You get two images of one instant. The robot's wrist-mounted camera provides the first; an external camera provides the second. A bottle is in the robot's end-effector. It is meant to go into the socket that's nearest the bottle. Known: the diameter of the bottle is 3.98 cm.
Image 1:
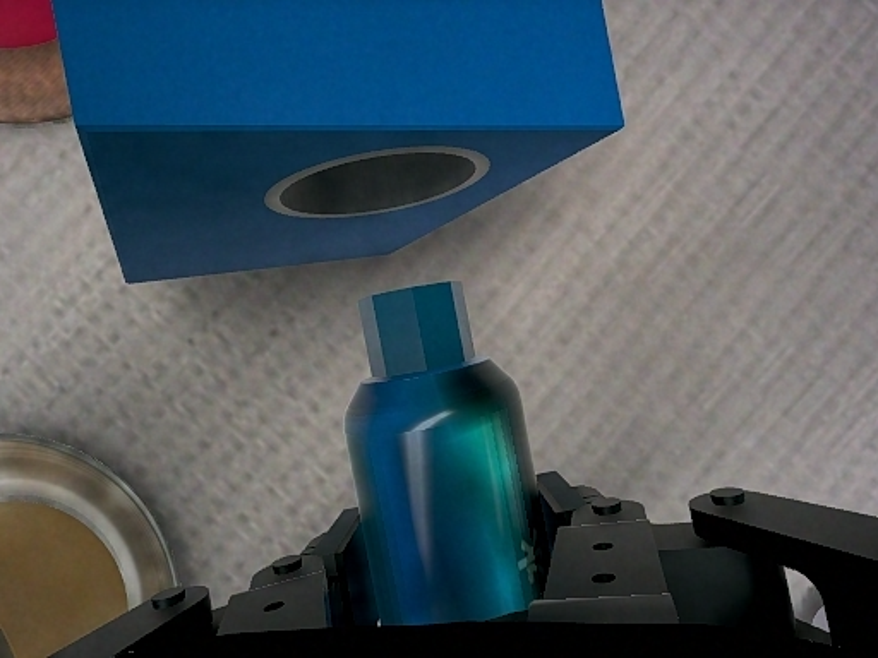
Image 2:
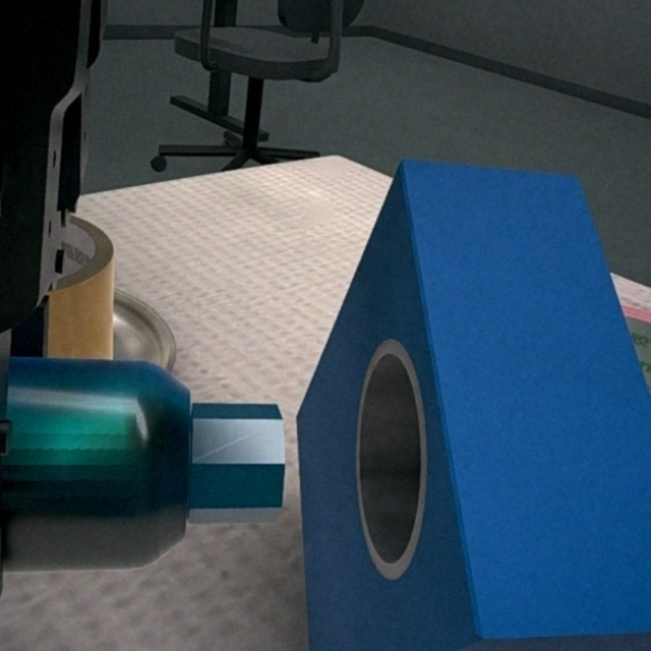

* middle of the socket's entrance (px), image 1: (379, 187)
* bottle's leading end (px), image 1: (409, 290)
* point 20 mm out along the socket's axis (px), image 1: (396, 276)
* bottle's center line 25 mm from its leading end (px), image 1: (430, 401)
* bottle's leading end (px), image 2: (276, 462)
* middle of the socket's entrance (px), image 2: (386, 456)
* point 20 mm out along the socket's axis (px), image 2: (293, 454)
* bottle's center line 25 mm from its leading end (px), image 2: (149, 462)
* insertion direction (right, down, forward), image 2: [0.98, 0.05, 0.21]
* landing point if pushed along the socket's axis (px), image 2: (388, 463)
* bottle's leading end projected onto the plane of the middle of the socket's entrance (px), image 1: (390, 185)
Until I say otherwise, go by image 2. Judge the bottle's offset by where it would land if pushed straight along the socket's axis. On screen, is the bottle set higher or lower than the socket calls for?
lower
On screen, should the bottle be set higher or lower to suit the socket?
higher
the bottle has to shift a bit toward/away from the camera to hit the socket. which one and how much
away, 1.9 mm
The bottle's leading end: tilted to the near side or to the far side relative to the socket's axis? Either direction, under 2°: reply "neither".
neither
